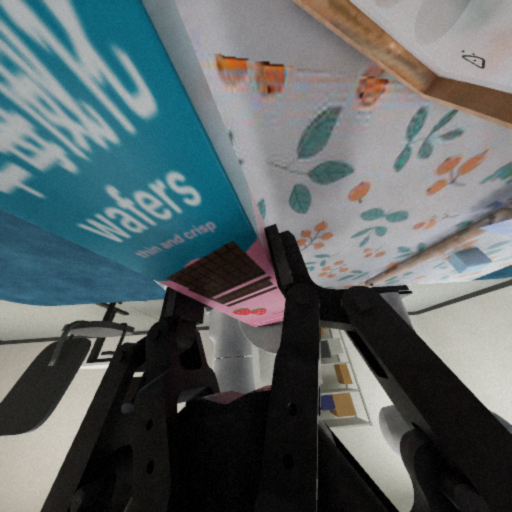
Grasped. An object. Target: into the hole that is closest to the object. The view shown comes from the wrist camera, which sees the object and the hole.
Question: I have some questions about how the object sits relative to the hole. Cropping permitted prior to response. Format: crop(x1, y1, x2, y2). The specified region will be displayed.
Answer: crop(90, 110, 390, 410)
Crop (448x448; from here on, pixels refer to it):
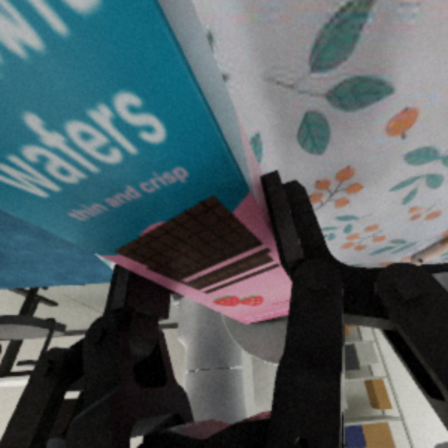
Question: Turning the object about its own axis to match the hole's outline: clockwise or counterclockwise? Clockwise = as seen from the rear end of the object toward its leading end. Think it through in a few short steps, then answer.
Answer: Across its leading end, its midline runs from [242, 294] to [307, 277]
Matched to the hole, that would run from [242, 291] to [308, 280]
So it's rolled about 5° counterclockwise
Answer: Clockwise
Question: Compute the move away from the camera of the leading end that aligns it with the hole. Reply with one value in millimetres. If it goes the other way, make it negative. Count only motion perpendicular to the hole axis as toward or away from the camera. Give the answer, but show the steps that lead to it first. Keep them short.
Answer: Leading end at [274, 285], hole at [278, 293]
Gap along the axis ≈ 37.6 mm
Pushed straight in, it lands at [278, 299]
Its miss has a component of 5.8 px towards the camera
Scale that way ≈ 1.15 px/mm
Offset = 5.8 / 1.15 = 5.0 mm
Answer: 5.0
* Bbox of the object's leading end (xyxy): [239, 250, 316, 324]
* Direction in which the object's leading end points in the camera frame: [0.34, 0.51, 0.79]
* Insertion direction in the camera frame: [0.19, 0.54, 0.82]
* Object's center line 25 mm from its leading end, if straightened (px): [270, 274]
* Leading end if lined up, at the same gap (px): [274, 279]
